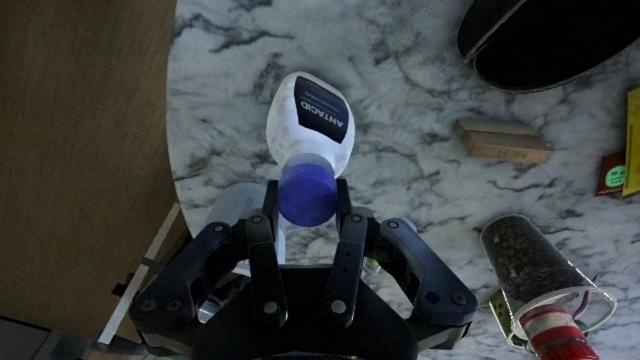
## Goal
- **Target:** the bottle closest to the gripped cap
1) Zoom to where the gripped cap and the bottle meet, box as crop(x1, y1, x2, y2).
crop(260, 100, 370, 210)
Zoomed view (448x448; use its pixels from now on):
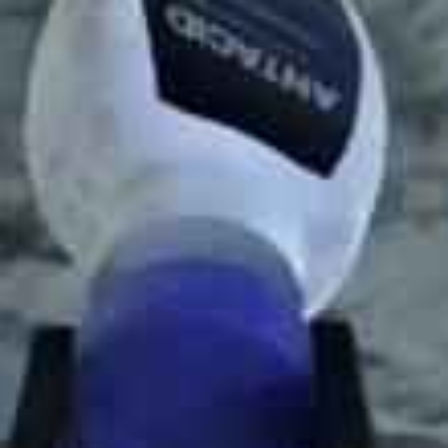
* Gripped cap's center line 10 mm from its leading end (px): (194, 401)

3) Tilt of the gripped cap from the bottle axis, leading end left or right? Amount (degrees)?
1 degree left
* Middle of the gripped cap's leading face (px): (195, 366)

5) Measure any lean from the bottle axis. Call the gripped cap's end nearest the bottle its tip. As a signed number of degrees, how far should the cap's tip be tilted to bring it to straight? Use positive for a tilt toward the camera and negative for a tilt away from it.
+5°
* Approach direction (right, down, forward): [0.01, -0.59, 0.80]
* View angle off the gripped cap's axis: 33 degrees
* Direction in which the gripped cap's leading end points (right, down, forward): [-0.02, -0.52, 0.85]

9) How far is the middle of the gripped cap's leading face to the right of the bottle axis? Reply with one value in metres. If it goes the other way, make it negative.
0.0006

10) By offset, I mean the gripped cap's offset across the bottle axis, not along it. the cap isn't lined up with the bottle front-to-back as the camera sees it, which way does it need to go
forward, toward the camera

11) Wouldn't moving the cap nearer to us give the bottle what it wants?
Yes
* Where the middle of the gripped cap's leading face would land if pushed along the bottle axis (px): (196, 339)
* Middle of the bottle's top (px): (195, 309)
